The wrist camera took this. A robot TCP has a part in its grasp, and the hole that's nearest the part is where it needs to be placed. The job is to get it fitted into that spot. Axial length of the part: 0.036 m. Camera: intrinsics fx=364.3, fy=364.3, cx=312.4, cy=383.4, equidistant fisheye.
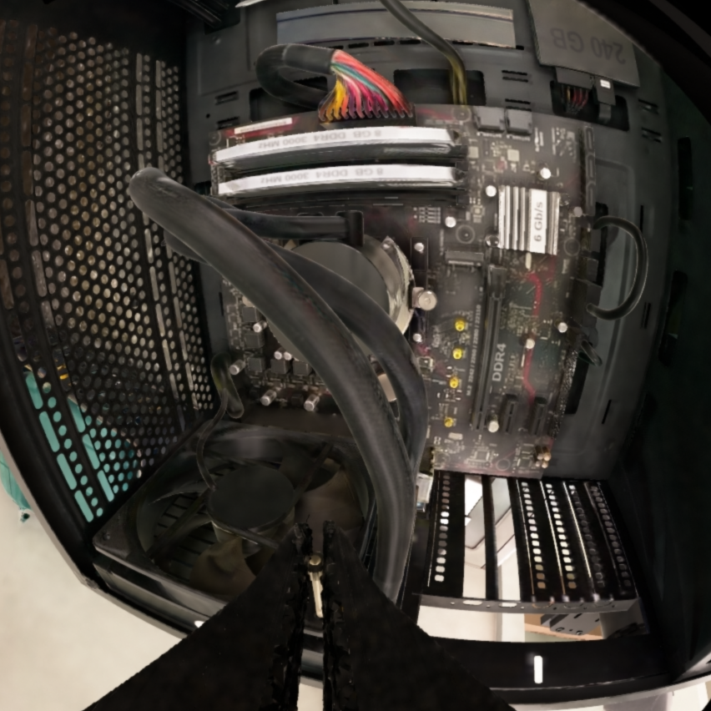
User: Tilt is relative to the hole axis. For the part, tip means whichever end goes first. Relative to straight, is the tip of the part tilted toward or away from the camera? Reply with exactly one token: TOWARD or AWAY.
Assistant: AWAY
